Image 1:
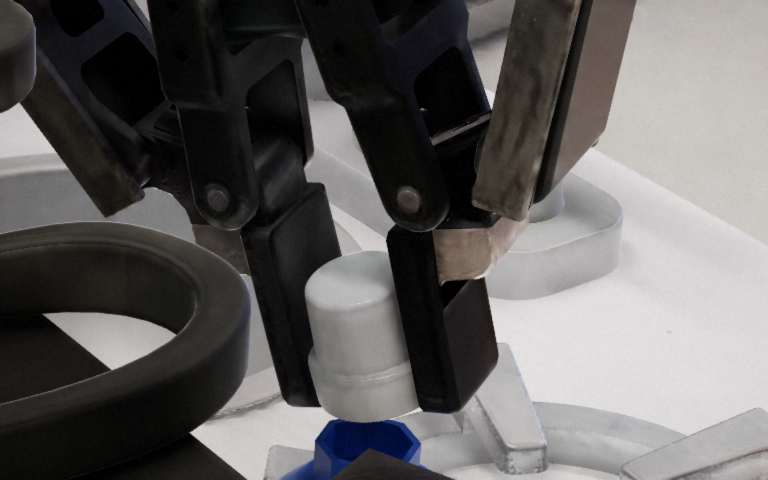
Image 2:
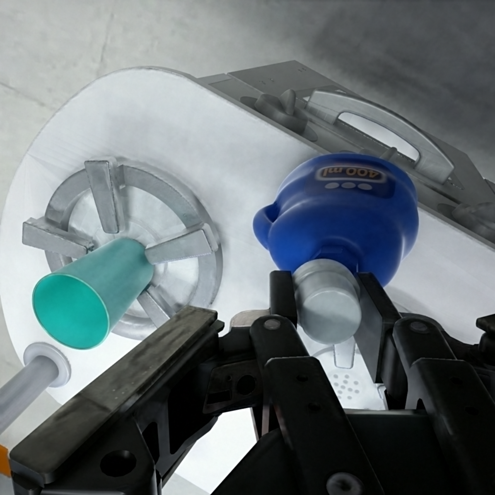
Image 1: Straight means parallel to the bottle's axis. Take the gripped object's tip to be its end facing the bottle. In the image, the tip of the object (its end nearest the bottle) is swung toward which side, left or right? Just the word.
right

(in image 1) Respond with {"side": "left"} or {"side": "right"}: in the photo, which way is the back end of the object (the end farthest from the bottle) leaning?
{"side": "left"}

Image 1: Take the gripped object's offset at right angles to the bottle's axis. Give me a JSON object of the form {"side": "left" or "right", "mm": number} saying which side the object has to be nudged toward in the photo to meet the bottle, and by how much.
{"side": "left", "mm": 2}

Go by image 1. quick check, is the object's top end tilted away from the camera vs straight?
no

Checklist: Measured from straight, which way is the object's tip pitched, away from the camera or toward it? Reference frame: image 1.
The tip is pitched 4° away from the camera.
